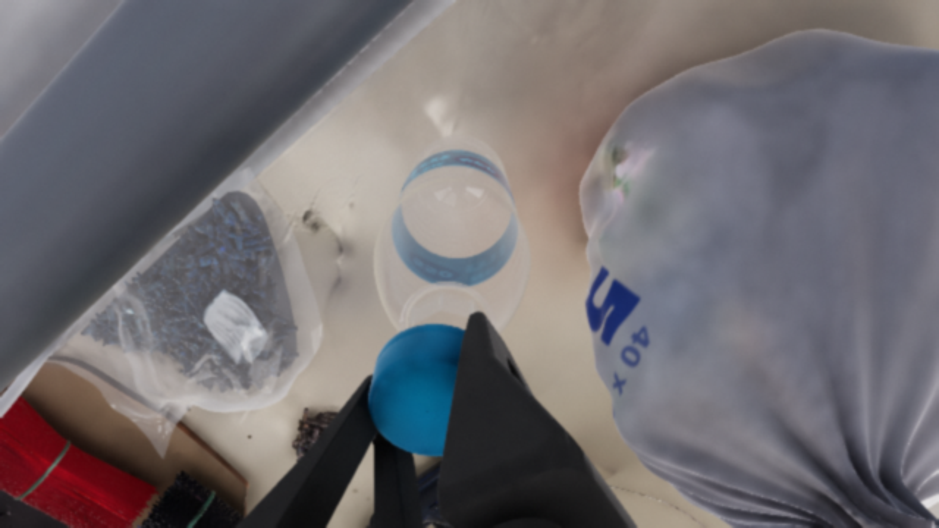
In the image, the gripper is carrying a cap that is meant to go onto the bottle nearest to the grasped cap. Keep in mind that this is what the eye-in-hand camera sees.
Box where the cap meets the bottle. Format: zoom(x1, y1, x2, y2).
zoom(320, 220, 570, 470)
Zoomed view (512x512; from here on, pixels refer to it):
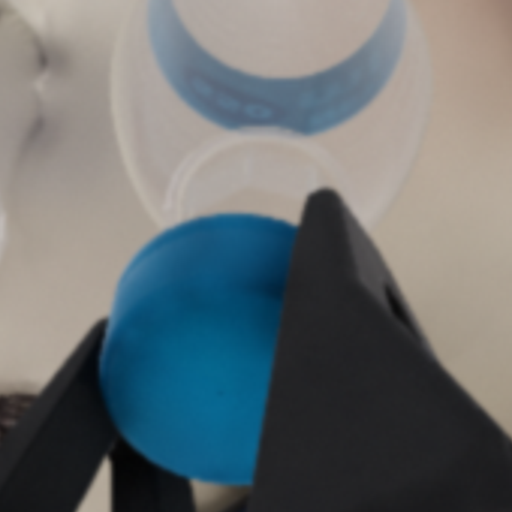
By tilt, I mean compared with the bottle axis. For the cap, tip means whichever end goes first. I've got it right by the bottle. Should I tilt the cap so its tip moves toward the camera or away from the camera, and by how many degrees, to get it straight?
Tip away from the camera, 6°
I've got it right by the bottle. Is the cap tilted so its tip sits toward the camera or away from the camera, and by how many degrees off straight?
Tip toward the camera, 6°
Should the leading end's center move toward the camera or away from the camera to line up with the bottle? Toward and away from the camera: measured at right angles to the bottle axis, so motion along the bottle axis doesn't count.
Away
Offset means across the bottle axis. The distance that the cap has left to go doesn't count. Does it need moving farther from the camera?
Yes.
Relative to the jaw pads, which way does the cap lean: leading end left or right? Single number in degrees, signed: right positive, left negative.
1
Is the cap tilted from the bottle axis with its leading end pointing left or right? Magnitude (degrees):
0°
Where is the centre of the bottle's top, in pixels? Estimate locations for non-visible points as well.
(259, 260)
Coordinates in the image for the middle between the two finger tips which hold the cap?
(235, 285)
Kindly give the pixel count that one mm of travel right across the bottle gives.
6.9
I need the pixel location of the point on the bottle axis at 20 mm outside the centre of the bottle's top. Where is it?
(254, 336)
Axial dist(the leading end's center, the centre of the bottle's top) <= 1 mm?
No
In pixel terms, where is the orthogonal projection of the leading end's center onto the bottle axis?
(254, 333)
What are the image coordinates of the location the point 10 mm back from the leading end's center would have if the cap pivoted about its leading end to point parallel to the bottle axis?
(235, 360)
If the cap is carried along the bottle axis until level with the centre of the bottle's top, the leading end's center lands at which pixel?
(246, 245)
